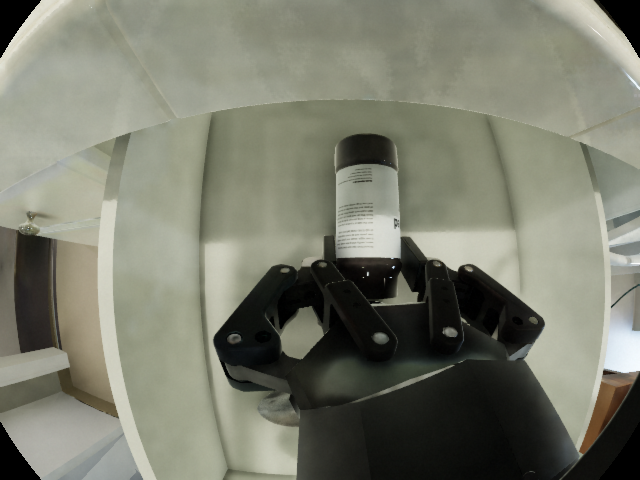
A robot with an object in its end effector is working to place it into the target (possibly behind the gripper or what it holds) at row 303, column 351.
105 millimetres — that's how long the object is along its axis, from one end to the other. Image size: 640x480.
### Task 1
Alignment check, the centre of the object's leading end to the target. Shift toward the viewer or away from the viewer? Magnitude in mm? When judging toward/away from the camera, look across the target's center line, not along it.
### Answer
Unclear from this view: somewhere between 17.0 mm toward and 6.0 mm away. A closer look or another angle would help.
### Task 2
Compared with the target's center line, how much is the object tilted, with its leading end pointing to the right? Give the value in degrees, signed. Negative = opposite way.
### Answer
-0.7
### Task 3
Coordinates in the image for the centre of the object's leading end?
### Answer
[367, 295]
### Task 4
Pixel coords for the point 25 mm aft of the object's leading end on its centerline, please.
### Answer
[368, 258]
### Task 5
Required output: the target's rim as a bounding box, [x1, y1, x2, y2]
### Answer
[320, 300, 382, 307]
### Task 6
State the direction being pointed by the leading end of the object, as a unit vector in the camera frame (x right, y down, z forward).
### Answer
[-0.02, 0.99, -0.12]
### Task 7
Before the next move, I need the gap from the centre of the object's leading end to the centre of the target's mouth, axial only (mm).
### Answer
4.8 mm
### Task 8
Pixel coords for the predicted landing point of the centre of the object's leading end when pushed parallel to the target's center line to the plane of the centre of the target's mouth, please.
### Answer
[367, 303]
